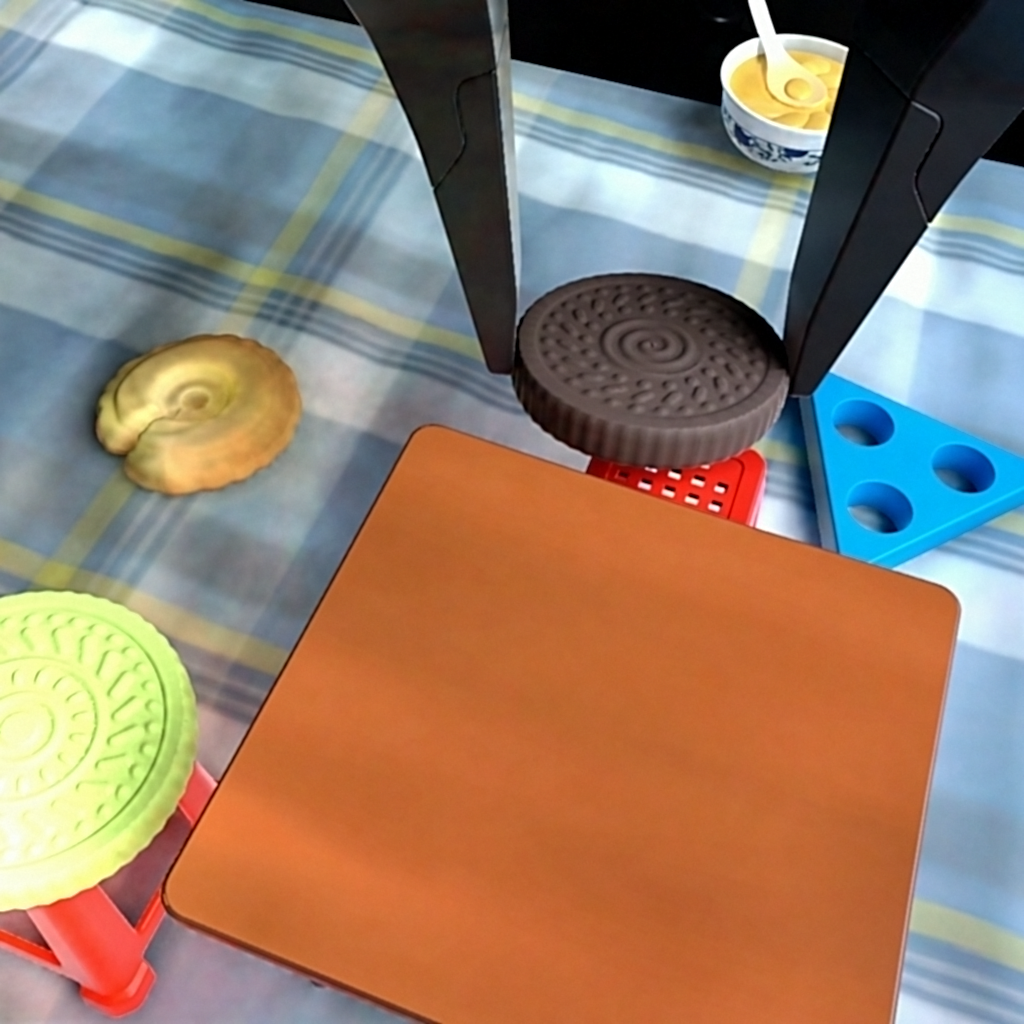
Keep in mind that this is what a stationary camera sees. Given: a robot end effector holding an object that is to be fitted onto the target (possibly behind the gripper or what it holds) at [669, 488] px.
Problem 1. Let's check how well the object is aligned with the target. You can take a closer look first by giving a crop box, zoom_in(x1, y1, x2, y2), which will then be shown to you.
zoom_in(390, 230, 840, 680)
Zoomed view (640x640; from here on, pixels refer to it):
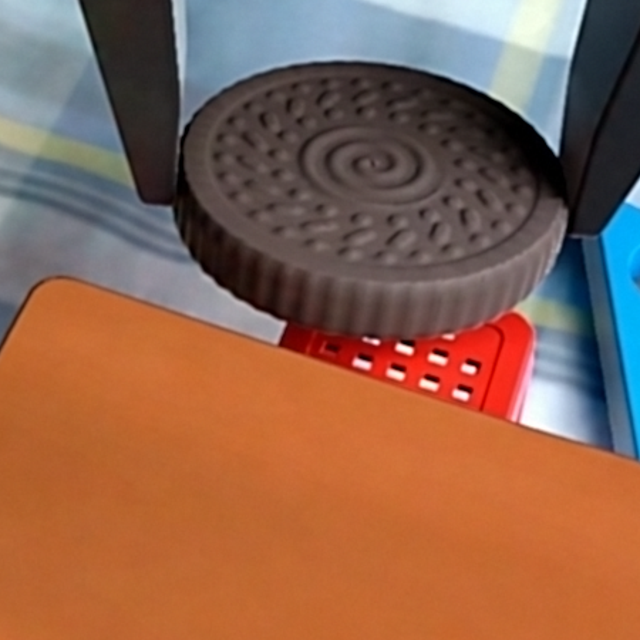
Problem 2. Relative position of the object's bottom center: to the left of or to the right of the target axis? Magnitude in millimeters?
7.8 mm left
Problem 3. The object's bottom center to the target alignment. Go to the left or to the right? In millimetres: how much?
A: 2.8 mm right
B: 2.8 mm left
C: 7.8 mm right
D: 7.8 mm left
C
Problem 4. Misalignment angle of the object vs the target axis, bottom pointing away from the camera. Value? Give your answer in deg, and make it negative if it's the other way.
-11
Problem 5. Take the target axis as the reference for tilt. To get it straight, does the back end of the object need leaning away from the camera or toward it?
Toward the camera
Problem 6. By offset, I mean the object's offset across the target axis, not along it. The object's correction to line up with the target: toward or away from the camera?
Toward
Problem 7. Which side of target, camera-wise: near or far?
Far.
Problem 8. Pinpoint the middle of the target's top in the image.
[397, 368]
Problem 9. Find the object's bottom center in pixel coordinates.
[362, 219]
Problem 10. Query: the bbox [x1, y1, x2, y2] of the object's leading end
[171, 112, 554, 346]
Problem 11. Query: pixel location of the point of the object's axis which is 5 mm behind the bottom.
[368, 185]
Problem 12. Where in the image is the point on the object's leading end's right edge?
[556, 256]
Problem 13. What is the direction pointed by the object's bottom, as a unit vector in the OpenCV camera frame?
[-0.06, 0.72, 0.69]
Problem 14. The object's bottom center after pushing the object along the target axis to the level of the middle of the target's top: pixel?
[355, 255]
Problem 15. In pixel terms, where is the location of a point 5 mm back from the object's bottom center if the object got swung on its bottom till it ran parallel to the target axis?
[368, 190]
